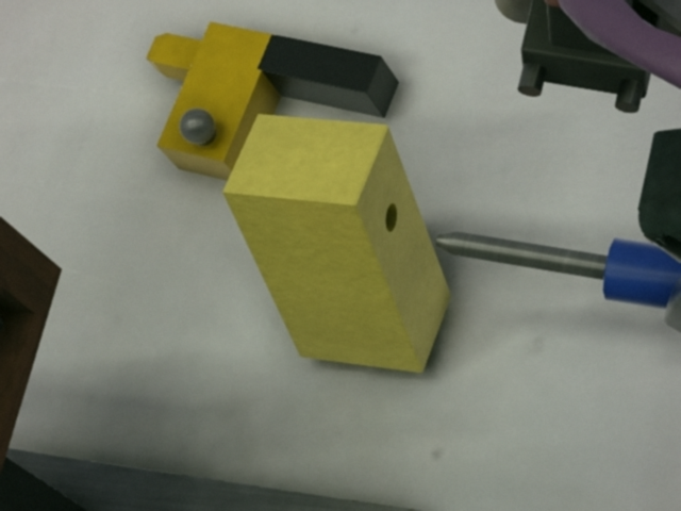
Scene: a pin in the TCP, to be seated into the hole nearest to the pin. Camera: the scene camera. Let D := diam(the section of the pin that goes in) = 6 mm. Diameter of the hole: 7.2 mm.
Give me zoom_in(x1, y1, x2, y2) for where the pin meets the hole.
zoom_in(300, 110, 540, 350)
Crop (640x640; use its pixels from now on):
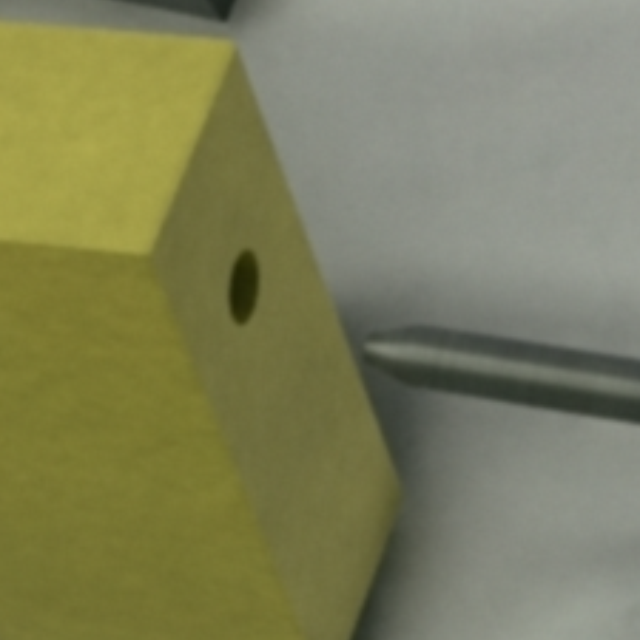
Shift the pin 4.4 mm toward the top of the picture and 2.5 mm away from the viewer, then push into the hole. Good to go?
Not yet. Tilt the pin's tail end 3° toward the top of the picture and 8° toward the viewer, pivoting on its leading end. Then make that move, and slide it straight in.
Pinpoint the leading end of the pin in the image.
[364, 347]
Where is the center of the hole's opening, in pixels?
[244, 287]
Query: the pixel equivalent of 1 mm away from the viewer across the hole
4.1
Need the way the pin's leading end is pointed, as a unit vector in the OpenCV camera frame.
[-0.95, -0.16, 0.27]
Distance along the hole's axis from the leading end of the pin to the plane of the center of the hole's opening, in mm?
13.6 mm
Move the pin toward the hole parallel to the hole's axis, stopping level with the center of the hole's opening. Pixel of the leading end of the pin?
[229, 333]
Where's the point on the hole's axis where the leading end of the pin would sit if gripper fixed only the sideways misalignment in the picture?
[379, 301]
